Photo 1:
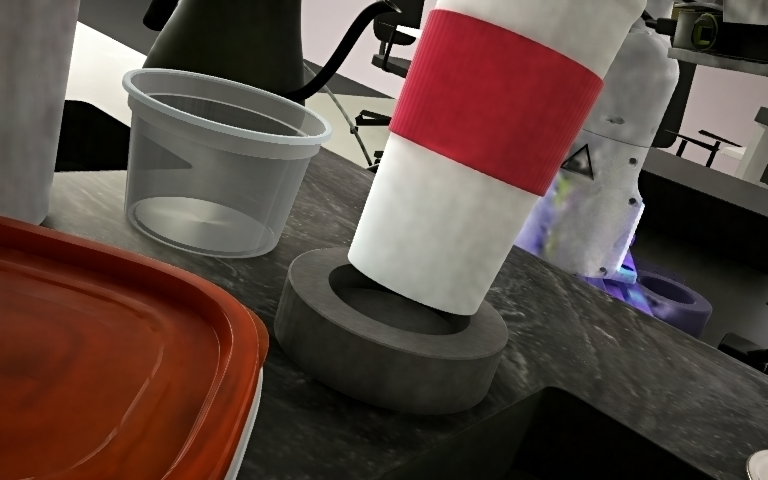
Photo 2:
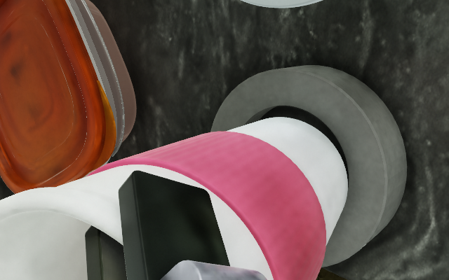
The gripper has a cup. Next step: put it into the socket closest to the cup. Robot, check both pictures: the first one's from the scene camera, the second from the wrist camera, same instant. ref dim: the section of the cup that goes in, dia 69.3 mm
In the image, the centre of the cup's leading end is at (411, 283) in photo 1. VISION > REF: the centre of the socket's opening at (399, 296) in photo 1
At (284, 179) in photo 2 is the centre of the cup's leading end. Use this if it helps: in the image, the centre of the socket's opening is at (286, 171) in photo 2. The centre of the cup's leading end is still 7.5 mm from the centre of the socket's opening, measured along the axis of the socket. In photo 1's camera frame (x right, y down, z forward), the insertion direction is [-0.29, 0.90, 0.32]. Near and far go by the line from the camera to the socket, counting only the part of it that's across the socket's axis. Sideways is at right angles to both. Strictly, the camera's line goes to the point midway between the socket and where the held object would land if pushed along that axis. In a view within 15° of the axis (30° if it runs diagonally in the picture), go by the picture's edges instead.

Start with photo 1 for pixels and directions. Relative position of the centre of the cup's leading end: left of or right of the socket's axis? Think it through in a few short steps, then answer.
Leading end at (411, 283), socket at (399, 296)
Gap along the axis ≈ 7.5 mm
Pushed straight in, it lands at (406, 297)
Its miss has a component of 6.7 px right
Scale that way ≈ 2.07 px/mm
Offset = 6.7 / 2.07 = 3.2 mm
Answer: Right
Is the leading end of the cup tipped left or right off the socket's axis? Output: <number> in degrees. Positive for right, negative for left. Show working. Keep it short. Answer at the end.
Leading end at (411, 283)
50 mm back along its center line: (453, 189)
If it were straight, that would be at (443, 188)
The difference has a component of 9.7 px right
At about 2.14 px/mm, that's 9.7 / 2.14 = 4.5 mm
Its tail end leans asin(4.5 / 50) = 5° that way, so its leading end points left
Answer: -5
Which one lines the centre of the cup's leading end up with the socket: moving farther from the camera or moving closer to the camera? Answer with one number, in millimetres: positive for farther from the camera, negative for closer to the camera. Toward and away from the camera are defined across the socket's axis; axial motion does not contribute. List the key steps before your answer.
Photo 1: leading end at (411, 283), socket at (399, 296)
Photo 2: leading end at (284, 179), socket at (286, 171)
Let g be the gap along the axis, d the offset away from photo 1's camera, and s the offset to the right in photo 1
s ≈ 3.3 mm
In photo 1 it looks 7.7 mm out along the axis: 0.92 g + 0.38 d = 7.7
In photo 2 it looks 3.0 mm out along the axis: 0.56 g - 0.82 d + 0.13 s = 3.0
Solving: g = 7.5 mm, d = 2.0 mm
Answer: -2.0
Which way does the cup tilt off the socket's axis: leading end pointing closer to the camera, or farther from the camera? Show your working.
If it were straight, the cup would be seen about 69° from end-on
It's seen about 79° from end-on
Its tail end leans 79 - 69 = 10° farther from the camera, so its leading end points closer to the camera
Answer: Closer
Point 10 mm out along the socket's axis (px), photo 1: (406, 278)
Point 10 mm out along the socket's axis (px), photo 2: (276, 175)
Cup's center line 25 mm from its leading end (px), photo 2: (266, 194)
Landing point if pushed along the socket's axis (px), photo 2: (291, 176)
